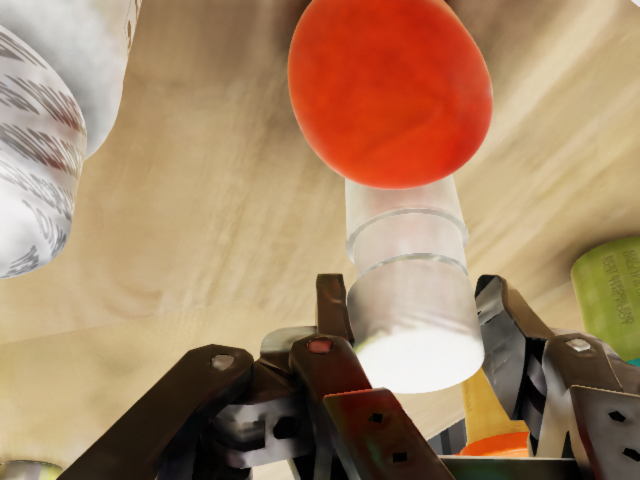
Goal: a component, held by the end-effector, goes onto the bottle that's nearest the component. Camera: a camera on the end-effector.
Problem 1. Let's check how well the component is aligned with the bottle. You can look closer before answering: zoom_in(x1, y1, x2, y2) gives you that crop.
zoom_in(280, 220, 530, 470)
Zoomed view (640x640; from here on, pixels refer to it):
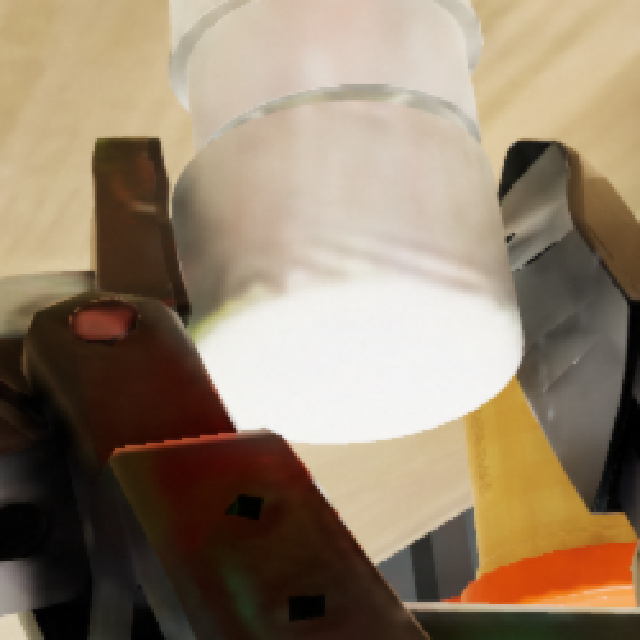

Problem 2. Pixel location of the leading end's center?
(330, 198)

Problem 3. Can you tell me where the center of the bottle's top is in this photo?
(337, 163)

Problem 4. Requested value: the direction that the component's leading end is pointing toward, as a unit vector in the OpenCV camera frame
[-0.02, -0.77, 0.63]

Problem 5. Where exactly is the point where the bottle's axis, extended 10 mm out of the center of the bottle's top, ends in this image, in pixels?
(348, 250)

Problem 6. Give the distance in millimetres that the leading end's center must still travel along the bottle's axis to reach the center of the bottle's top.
4 mm

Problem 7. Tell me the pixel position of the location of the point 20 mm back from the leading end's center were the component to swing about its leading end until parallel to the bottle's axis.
(352, 383)

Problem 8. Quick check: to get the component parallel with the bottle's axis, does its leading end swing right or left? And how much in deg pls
right, 1°

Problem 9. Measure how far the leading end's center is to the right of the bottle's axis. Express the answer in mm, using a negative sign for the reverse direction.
-1

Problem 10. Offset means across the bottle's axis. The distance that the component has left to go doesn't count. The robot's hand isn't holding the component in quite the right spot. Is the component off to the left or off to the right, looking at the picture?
It's off to the left.

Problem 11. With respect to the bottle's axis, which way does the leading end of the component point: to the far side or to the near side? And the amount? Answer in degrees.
far side, 5°
